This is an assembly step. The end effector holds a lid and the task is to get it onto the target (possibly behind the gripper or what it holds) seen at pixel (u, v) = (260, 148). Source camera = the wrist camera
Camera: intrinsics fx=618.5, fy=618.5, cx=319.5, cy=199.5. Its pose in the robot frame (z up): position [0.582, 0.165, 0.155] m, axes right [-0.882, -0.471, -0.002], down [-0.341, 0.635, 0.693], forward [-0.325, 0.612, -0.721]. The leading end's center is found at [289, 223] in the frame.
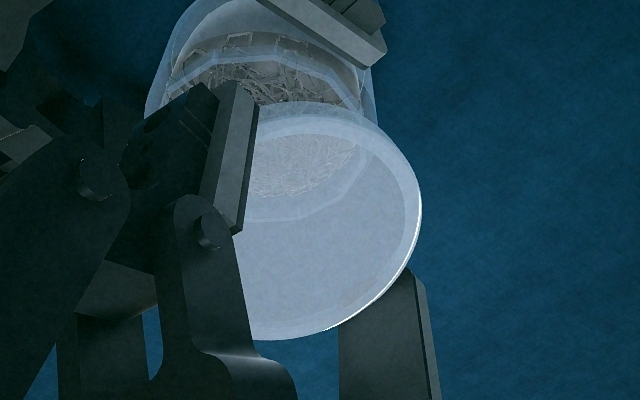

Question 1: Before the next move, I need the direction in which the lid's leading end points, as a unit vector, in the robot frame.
[0.14, 0.29, -0.95]
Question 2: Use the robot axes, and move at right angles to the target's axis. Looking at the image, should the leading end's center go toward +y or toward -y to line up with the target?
-y
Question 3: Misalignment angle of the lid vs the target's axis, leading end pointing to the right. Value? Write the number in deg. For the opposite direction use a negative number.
-14
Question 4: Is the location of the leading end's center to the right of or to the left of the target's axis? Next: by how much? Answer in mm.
Right, 8.2 mm
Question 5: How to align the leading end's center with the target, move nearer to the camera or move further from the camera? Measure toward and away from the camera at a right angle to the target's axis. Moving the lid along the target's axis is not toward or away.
Nearer
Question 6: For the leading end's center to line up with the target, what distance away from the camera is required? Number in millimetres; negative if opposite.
-4.1
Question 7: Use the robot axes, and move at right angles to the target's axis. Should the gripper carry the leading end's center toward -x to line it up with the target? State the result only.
No
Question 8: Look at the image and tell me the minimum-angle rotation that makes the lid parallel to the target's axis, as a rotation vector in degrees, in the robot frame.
[-17, 8, 0]
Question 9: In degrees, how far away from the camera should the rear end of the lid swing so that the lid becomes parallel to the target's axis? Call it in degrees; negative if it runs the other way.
13
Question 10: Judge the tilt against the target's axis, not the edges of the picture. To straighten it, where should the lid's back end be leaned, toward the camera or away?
It should be leaned away from the camera.
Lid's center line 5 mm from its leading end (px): [293, 235]
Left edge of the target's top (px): [151, 139]
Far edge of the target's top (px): [256, 223]
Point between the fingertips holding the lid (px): [304, 216]
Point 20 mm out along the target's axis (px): [254, 205]
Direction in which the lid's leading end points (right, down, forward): [-0.26, -0.52, 0.81]
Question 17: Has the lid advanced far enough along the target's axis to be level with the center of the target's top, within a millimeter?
No
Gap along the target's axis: 20.8 mm
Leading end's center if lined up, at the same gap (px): [254, 207]
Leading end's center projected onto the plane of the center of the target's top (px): [292, 164]
